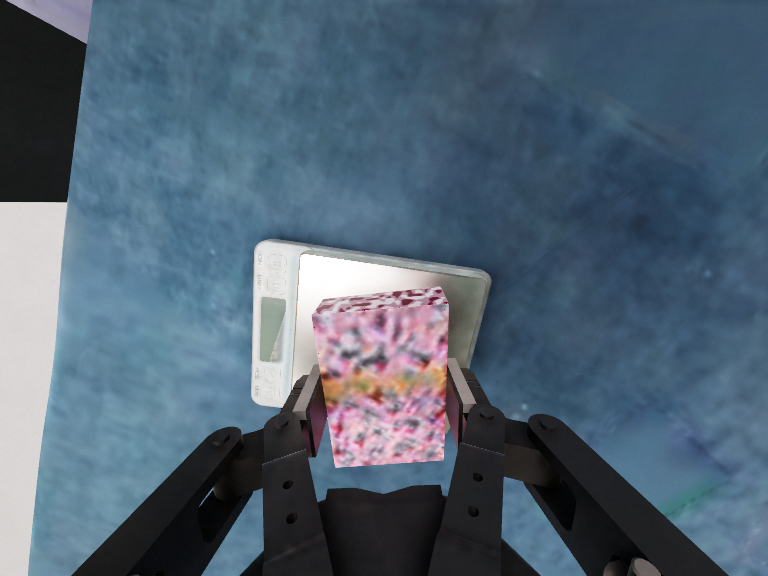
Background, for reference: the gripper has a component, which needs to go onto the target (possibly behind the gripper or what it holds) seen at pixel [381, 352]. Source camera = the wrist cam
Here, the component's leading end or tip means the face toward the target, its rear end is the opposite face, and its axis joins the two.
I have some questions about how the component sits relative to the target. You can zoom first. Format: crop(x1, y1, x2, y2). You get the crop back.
crop(220, 160, 580, 520)
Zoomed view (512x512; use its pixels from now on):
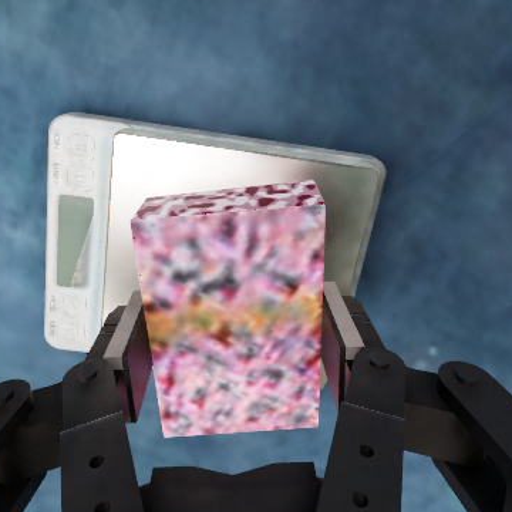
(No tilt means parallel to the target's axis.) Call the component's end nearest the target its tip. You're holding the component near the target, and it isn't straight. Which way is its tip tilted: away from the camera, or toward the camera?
toward
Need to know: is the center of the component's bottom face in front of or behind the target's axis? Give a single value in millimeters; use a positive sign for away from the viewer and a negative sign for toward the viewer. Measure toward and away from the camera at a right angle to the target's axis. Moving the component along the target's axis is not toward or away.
3.9
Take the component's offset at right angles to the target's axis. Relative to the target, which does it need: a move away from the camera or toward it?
toward
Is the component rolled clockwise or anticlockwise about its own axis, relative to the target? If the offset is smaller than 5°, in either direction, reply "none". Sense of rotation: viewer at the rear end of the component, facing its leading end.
Anticlockwise
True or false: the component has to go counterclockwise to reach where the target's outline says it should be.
False.
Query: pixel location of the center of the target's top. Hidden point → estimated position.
(229, 273)
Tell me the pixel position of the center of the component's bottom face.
(235, 300)
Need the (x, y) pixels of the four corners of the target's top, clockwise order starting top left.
(111, 128), (384, 168), (326, 392), (96, 363)
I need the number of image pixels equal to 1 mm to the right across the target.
2.5
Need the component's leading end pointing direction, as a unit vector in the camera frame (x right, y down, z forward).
[-0.01, -0.38, 0.92]
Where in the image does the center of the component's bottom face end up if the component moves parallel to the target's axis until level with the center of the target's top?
(235, 282)
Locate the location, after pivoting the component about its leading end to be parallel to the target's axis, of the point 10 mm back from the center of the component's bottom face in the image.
(234, 317)
